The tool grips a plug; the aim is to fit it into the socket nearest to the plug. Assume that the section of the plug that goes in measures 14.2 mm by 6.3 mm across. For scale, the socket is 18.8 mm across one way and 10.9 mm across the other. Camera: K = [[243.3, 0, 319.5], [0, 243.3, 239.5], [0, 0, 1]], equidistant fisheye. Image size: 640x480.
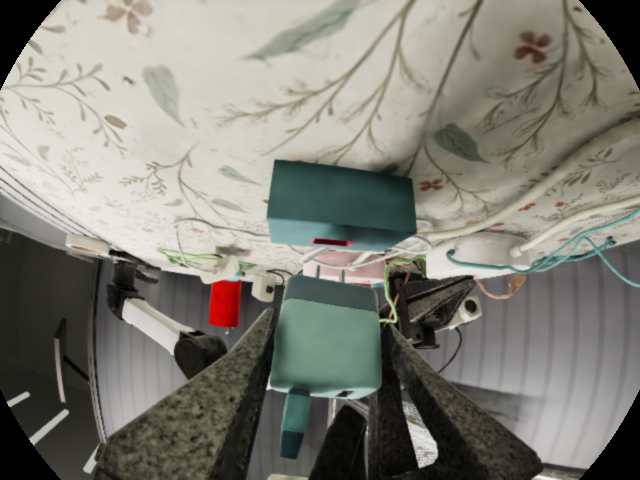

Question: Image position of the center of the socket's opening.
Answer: (331, 242)

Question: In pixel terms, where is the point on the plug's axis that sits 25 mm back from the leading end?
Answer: (327, 311)

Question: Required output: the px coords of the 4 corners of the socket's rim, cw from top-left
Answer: (315, 238), (352, 241), (346, 246), (312, 243)

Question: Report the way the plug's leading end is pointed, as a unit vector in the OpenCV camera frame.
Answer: [0.06, -0.68, 0.73]

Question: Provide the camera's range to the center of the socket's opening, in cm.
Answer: 12.7 cm

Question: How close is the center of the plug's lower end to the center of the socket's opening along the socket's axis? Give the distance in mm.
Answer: 14.2 mm

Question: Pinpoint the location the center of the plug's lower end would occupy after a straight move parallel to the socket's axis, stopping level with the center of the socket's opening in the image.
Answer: (330, 243)

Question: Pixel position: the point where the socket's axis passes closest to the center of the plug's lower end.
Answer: (330, 269)

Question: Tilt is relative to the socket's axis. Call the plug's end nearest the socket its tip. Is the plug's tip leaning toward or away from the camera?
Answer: It's leaning away from the camera.

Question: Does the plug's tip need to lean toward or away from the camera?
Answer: It needs to lean toward the camera.

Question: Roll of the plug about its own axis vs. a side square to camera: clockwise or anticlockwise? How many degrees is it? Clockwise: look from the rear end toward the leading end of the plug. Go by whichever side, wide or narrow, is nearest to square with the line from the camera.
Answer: 13 degrees clockwise

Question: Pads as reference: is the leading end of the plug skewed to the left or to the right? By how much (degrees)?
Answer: 1 degree left
